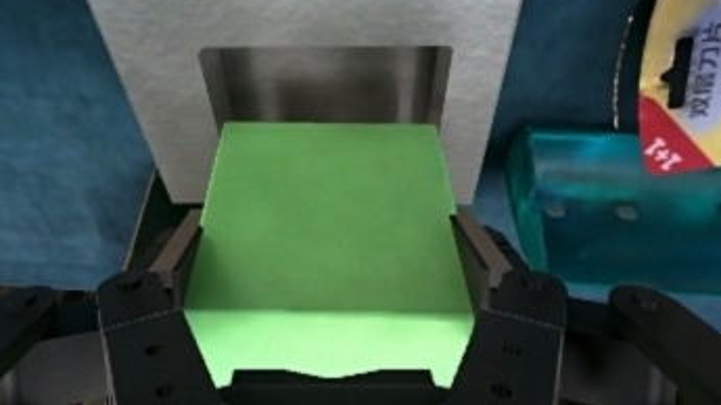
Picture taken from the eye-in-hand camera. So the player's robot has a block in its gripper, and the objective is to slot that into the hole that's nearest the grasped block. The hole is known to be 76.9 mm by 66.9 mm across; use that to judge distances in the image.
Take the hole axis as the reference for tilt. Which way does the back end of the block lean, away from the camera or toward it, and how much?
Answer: Toward the camera, 5 degrees.

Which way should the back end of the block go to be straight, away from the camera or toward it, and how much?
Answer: Away from the camera, 5 degrees.

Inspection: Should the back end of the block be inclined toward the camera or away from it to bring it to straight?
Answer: The back end should be inclined 5° away from the camera.

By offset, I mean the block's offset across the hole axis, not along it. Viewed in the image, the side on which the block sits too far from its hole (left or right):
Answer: Right

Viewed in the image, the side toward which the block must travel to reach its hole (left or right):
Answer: Left

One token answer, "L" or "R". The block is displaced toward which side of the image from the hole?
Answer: R

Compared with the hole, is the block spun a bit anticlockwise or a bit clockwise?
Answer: clockwise

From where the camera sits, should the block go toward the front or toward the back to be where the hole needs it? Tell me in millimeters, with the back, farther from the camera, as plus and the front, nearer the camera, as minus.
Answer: -26.7 mm
